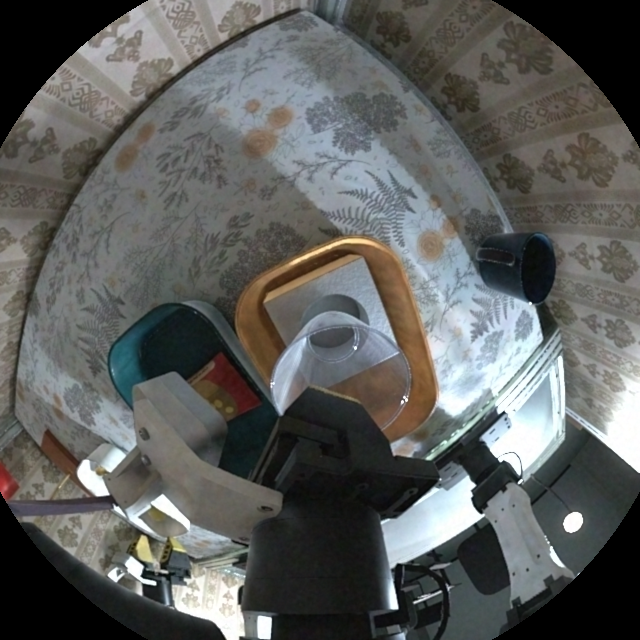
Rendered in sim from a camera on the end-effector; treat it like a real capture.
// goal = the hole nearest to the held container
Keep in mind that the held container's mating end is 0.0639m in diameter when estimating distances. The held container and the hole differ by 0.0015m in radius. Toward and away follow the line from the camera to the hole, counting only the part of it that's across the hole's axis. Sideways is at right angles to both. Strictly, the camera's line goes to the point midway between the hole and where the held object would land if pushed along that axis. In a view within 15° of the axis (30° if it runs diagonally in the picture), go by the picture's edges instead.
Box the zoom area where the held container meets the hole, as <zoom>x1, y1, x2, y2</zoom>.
<zoom>230, 240, 420, 430</zoom>
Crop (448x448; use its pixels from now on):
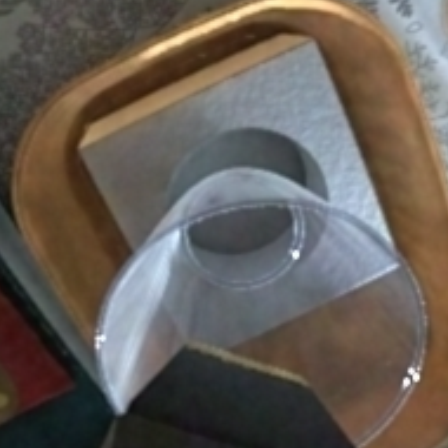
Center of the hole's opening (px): (248, 210)
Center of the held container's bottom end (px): (241, 230)
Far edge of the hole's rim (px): (281, 277)
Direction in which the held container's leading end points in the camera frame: [-0.01, -0.26, 0.97]
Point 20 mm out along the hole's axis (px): (257, 227)
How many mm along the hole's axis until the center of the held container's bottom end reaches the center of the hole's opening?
Can't tell exactly from this far: probably 0 to 22 mm. A closer look would help.
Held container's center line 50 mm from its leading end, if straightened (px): (266, 284)
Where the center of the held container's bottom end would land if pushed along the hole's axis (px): (239, 226)
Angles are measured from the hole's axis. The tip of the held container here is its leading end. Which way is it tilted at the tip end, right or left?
right
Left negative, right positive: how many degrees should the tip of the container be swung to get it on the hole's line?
-5°
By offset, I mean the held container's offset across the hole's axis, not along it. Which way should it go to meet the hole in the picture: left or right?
Right
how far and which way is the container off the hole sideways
5.9 mm left
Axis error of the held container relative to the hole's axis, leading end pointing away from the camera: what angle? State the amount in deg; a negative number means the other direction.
3
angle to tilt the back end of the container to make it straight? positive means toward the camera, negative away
-3°
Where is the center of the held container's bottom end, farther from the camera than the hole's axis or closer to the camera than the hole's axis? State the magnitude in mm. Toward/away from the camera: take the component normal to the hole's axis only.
Farther, 4.4 mm
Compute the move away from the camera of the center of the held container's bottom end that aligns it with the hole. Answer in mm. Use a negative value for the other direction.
-4.4
